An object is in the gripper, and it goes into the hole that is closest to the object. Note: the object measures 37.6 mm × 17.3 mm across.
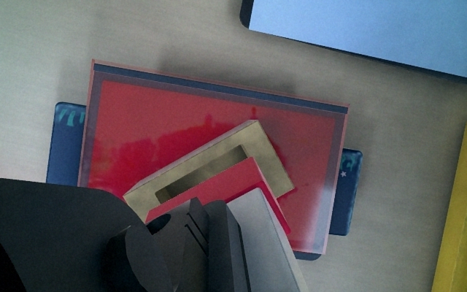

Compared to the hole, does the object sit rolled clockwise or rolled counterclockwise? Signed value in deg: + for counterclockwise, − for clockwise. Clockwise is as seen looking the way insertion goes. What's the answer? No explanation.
-0.2
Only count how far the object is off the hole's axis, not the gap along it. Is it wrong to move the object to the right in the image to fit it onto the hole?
Yes
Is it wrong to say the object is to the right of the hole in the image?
No
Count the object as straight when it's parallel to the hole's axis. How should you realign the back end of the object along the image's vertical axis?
Tilt it up
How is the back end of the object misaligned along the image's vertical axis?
Tilted down
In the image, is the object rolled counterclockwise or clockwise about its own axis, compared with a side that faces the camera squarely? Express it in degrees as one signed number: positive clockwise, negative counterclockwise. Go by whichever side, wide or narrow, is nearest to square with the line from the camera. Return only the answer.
-26.5
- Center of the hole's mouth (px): (210, 189)
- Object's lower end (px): (212, 205)
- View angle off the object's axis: 25.9°
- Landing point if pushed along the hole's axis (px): (212, 189)
